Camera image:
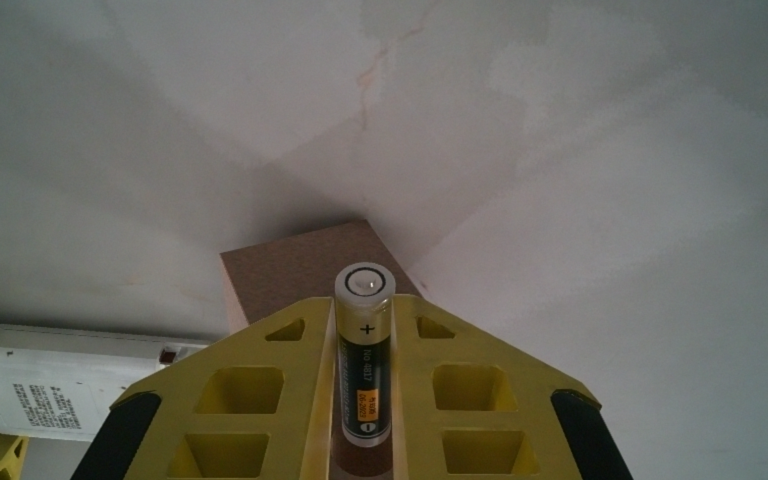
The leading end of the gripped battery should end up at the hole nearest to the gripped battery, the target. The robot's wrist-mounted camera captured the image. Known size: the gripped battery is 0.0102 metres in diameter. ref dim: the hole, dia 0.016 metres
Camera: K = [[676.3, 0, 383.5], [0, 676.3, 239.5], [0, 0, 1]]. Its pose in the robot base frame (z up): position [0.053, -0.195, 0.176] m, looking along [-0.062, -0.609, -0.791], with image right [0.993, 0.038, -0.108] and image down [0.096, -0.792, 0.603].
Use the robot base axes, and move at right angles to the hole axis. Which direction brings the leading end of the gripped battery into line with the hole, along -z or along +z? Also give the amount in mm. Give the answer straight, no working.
2 mm -z
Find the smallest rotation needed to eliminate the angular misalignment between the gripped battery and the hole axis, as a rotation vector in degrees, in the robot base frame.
[-4, 0, -1]
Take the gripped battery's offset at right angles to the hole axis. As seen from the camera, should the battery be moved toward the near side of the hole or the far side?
far
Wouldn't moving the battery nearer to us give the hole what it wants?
No
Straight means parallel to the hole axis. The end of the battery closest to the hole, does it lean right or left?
It leans right.
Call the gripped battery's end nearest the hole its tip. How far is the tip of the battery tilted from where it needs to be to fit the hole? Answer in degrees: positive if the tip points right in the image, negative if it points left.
+2°
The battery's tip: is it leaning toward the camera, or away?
away
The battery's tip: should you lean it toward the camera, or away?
toward
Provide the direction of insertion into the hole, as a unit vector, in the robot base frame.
[0.00, -1.00, 0.00]
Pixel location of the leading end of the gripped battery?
(366, 427)
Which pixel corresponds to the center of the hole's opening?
(366, 445)
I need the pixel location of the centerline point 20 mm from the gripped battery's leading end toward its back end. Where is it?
(366, 368)
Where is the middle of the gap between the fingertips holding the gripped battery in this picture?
(366, 303)
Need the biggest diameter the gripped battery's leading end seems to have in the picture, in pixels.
48
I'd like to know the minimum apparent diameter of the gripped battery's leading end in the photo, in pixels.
42
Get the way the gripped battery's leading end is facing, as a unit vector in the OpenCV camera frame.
[-0.01, 0.75, 0.66]
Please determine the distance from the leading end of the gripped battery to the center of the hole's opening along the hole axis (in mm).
9
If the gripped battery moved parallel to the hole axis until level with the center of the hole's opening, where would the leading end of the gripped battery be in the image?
(365, 452)
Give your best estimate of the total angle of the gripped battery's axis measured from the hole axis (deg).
4
